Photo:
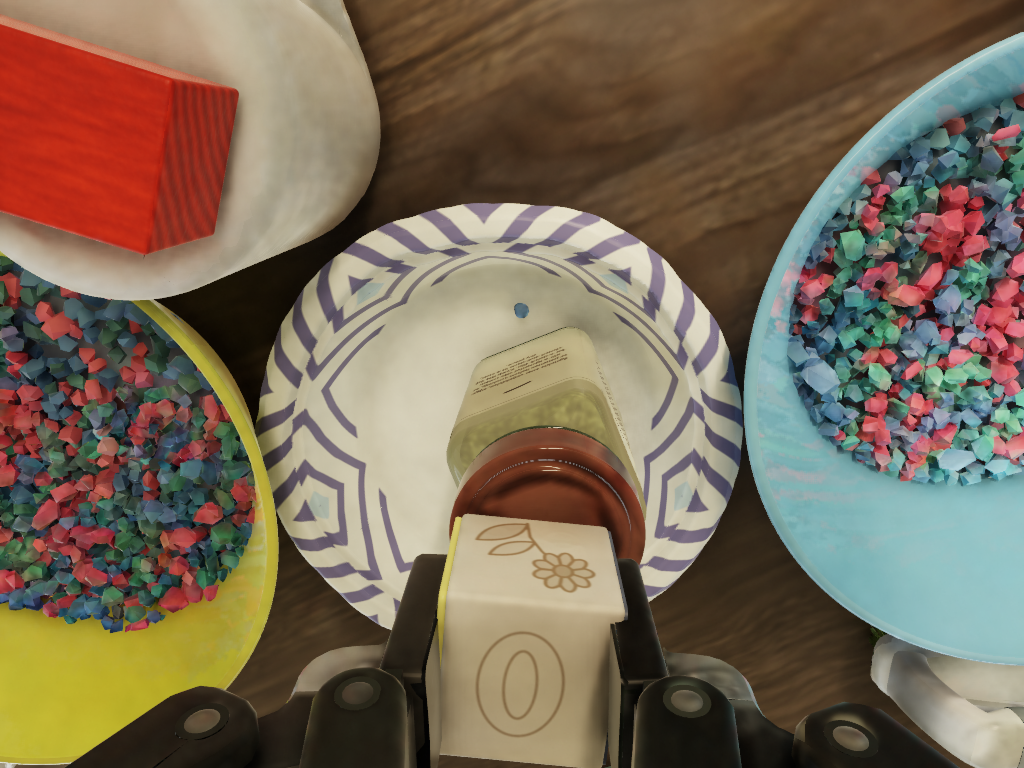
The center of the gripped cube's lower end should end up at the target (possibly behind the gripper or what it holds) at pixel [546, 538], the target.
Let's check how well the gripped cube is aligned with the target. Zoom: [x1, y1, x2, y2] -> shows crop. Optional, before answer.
[340, 340, 730, 730]
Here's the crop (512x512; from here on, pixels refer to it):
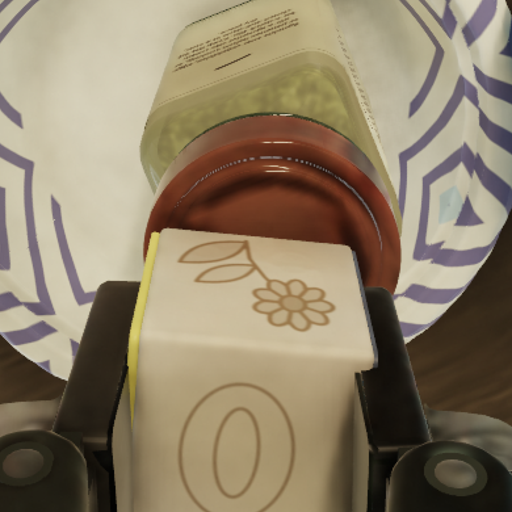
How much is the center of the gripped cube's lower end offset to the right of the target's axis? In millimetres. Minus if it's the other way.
-4
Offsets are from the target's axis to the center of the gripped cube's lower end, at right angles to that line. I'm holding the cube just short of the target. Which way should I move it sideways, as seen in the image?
Right.
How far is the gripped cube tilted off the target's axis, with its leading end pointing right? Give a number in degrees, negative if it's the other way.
-1
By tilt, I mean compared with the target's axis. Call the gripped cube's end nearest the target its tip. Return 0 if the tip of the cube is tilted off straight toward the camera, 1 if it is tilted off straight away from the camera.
1
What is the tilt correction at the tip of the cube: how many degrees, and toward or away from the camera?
2° toward the camera
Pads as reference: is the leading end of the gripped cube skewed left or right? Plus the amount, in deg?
0 degrees
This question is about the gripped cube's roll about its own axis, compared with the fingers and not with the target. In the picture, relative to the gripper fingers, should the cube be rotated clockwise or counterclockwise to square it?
It should be rotated counterclockwise.
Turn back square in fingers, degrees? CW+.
-5°
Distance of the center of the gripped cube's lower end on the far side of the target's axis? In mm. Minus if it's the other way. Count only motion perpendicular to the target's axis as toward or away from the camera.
0
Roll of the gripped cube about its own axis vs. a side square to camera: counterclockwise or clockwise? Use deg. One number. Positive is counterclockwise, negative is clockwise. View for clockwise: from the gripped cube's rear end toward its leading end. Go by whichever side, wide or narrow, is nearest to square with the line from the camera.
-5
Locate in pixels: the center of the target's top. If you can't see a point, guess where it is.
(271, 260)
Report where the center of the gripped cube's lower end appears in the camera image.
(243, 325)
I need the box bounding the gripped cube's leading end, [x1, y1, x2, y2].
[138, 224, 354, 422]
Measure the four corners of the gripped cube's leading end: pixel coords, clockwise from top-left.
(152, 224), (354, 243), (329, 422), (138, 404)
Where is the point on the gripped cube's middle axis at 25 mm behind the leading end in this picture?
(242, 428)
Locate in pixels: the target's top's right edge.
(402, 262)
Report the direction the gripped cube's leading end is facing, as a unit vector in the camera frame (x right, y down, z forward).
[0.02, -0.26, 0.97]
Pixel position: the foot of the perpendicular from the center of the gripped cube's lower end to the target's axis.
(272, 327)
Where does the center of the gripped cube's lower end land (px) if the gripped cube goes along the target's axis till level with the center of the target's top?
(245, 259)
